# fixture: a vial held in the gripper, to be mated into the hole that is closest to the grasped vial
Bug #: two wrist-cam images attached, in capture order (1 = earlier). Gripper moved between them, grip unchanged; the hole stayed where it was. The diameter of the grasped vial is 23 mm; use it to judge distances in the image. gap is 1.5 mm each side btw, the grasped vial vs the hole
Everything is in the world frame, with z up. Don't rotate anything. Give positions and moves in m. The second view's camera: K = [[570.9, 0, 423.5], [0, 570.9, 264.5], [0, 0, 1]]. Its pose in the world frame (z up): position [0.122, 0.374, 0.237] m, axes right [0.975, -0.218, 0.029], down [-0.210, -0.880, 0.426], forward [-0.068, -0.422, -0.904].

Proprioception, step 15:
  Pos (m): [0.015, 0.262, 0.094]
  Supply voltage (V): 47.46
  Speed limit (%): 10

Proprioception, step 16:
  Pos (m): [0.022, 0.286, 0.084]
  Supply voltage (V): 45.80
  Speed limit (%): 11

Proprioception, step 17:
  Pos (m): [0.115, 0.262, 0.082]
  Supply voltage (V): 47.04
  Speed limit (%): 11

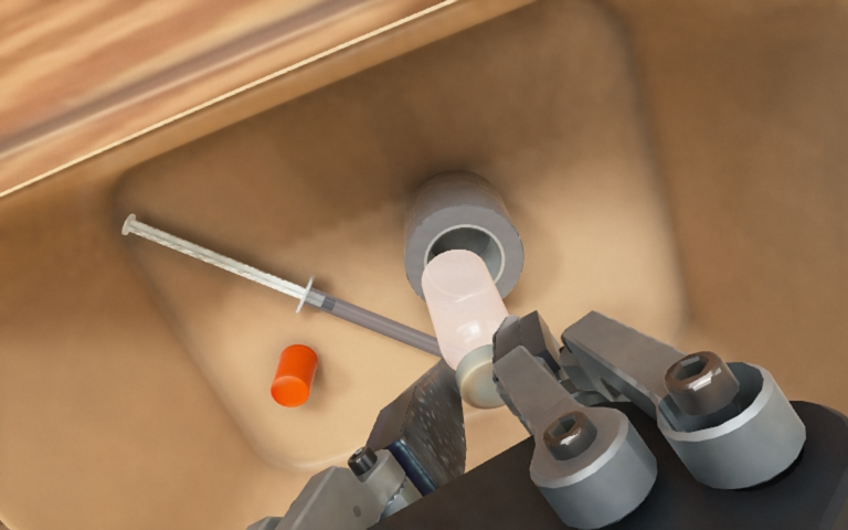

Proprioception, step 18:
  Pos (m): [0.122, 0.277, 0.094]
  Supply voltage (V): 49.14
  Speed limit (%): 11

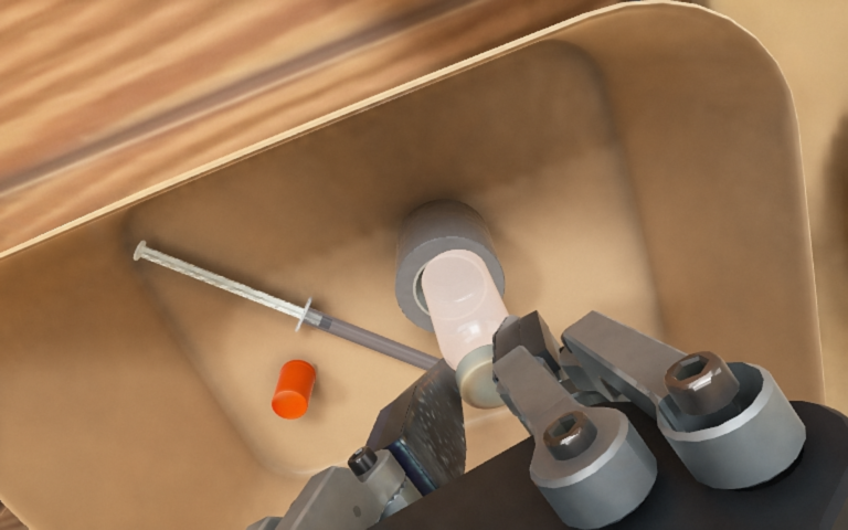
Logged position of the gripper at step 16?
[0.022, 0.286, 0.084]
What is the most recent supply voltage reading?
49.14 V
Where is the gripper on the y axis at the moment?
0.277 m
